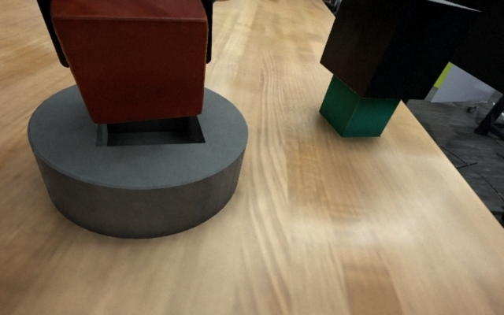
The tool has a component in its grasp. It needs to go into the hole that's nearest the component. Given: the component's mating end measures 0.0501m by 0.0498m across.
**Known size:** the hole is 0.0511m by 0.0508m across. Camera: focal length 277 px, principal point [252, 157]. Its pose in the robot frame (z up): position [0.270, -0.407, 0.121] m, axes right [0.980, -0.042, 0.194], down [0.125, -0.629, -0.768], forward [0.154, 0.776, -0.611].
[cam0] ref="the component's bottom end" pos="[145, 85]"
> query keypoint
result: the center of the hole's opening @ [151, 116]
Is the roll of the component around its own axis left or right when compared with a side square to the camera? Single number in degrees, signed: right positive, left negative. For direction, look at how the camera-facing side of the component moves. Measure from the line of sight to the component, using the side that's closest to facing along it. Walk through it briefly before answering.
Across its bottom, its midline runs from [92, 88] to [192, 82]
Square to the camera, that would run from [92, 87] to [193, 82]
So it's rolled about 1° right
Answer: 1
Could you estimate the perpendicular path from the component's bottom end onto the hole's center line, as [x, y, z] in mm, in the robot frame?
[3.3, -3.7, 0.0]
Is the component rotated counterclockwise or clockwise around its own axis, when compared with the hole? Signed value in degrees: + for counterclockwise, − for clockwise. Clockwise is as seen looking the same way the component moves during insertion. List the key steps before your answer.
Across its bottom, its midline runs from [92, 88] to [192, 82]
Matched to the hole, that would run from [92, 86] to [193, 83]
So it's rolled about 3° counterclockwise
Answer: 3
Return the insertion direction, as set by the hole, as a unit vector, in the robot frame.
[0.00, 0.00, -1.00]
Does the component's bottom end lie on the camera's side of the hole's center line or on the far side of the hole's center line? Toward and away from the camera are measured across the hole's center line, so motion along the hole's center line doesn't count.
far side
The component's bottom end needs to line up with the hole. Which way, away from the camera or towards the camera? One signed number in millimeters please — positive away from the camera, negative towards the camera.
-4.4
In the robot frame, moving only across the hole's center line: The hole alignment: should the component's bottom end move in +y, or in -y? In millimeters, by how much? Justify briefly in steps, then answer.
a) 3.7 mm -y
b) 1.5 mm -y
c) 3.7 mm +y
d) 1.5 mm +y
Move right ≈ 2.2 mm, along [0.97, 0.25, 0.00]
Move away from the camera ≈ -4.4 mm, along [-0.25, 0.97, 0.00]
y: 2.2 × 0.25 + -4.4 × 0.97 = -3.7 mm
Answer: a
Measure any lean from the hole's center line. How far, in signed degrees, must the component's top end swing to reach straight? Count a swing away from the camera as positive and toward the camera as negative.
+16°
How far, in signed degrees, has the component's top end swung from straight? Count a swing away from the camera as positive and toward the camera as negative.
-16°
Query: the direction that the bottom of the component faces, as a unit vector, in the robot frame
[0.00, 0.28, -0.96]
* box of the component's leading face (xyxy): [91, 54, 202, 126]
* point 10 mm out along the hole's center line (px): [150, 100]
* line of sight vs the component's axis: 48°
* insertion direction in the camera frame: [-0.19, 0.77, 0.61]
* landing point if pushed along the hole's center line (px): [146, 112]
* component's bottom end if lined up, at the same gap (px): [150, 89]
